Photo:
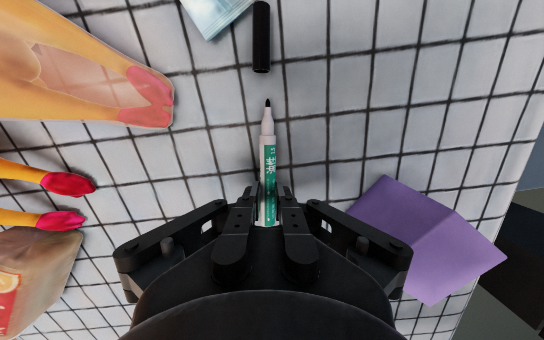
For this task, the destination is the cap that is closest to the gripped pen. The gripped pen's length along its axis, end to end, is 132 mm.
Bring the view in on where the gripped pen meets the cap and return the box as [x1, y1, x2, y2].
[210, 40, 310, 140]
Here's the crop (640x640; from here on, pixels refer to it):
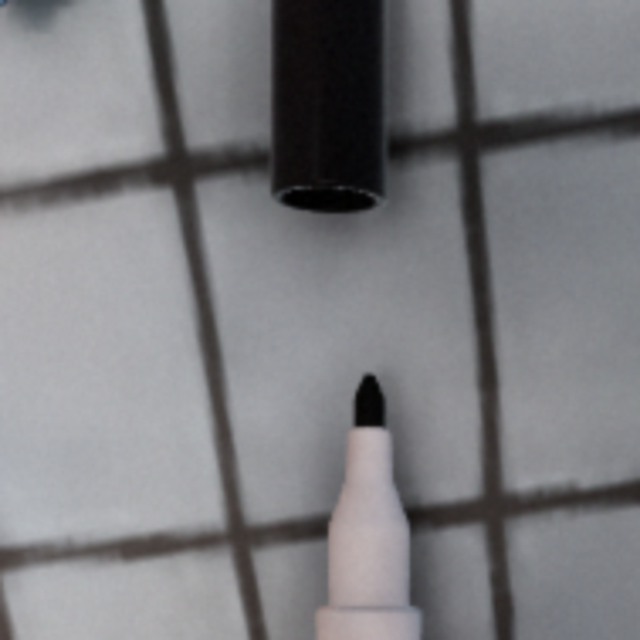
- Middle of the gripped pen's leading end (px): (369, 375)
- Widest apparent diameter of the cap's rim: 92 px
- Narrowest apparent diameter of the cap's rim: 23 px
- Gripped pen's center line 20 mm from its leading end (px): (369, 526)
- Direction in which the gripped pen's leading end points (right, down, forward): [0.01, -0.97, -0.24]
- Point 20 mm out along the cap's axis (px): (328, 370)
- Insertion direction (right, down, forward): [0.02, -0.94, -0.34]
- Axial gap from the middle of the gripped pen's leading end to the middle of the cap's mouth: 20.3 mm
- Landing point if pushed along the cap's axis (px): (371, 205)
